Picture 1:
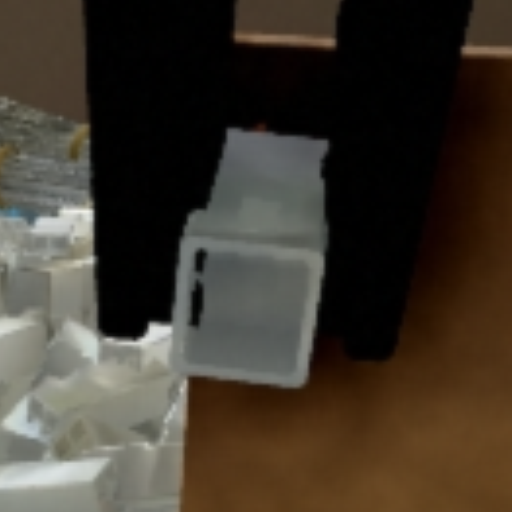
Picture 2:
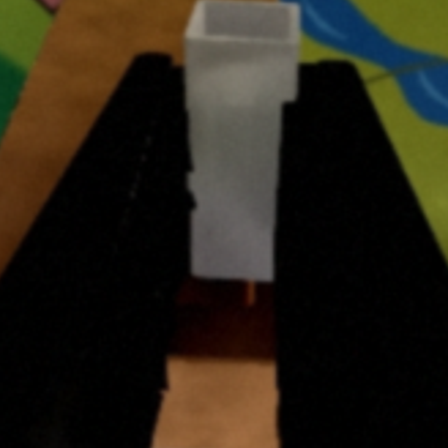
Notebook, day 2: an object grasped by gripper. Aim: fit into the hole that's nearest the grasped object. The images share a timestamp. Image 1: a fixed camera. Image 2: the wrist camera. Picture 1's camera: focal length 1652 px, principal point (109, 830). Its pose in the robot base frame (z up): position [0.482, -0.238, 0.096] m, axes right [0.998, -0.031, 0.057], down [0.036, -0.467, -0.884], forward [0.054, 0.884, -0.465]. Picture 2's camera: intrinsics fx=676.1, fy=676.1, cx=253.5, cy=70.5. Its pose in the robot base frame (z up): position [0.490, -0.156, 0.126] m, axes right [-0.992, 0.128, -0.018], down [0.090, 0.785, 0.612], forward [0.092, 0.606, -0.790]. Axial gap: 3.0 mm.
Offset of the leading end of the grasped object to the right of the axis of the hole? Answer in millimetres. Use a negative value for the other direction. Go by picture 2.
3
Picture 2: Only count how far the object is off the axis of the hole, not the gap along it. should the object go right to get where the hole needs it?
no
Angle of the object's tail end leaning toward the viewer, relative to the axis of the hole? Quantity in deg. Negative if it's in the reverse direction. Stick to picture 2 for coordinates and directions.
-12
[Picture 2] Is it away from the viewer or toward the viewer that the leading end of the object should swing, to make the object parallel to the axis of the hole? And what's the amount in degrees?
away, 12°
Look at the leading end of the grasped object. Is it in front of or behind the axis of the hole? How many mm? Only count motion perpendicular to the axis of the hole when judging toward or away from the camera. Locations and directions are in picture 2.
0 mm
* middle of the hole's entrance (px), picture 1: (311, 193)
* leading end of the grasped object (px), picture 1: (269, 191)
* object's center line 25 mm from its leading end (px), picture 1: (245, 308)
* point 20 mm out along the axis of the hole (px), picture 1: (298, 225)
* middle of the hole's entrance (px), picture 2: (206, 262)
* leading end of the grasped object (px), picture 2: (237, 249)
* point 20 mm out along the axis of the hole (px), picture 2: (210, 126)
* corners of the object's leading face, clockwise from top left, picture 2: (200, 219), (280, 224), (278, 282), (190, 276)
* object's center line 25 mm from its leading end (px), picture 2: (245, 29)
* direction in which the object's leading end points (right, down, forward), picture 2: [-0.04, 0.90, 0.44]
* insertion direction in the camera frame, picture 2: [-0.06, 0.79, 0.61]
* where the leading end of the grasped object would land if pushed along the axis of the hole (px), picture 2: (236, 266)
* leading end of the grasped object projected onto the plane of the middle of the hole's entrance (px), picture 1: (272, 187)
